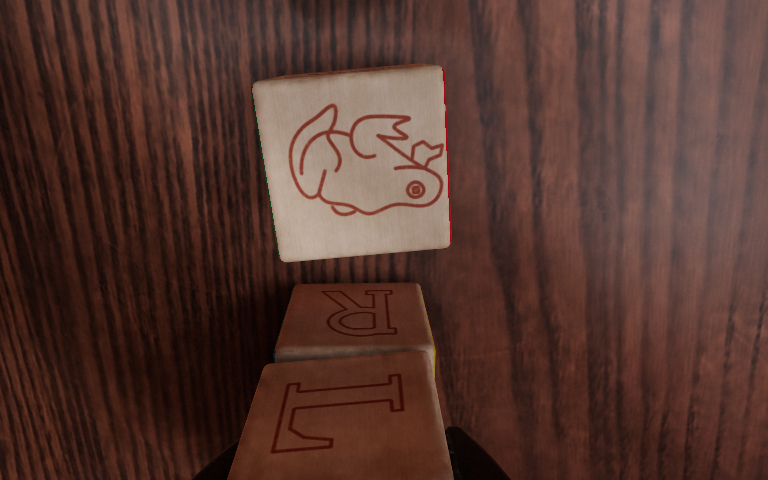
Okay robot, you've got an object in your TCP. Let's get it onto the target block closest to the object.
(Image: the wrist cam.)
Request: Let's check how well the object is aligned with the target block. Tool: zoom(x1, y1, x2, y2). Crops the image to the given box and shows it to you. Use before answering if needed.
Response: zoom(210, 170, 520, 480)
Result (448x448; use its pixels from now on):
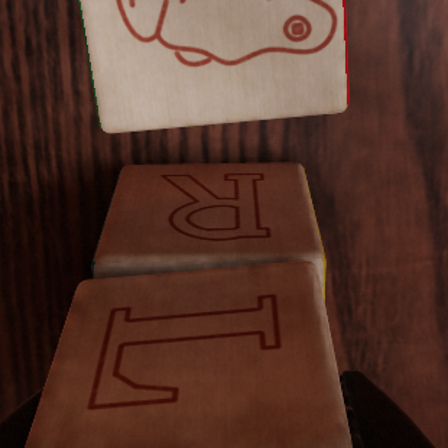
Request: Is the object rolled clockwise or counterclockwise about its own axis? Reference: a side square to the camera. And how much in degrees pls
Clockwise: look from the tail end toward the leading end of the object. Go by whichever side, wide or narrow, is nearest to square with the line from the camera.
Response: counterclockwise, 8°
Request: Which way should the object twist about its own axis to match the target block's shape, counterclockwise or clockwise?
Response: clockwise
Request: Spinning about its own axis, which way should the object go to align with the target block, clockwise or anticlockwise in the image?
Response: It should go clockwise.
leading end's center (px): (208, 361)
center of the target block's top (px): (210, 358)
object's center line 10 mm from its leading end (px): (206, 420)
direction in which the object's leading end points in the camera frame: [-0.03, -0.36, 0.93]
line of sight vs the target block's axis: 39°
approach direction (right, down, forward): [-0.03, -0.34, 0.94]
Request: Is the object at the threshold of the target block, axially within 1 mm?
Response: yes
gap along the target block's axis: 0.4 mm
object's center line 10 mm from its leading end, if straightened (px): (206, 418)
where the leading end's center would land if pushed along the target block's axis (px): (209, 359)
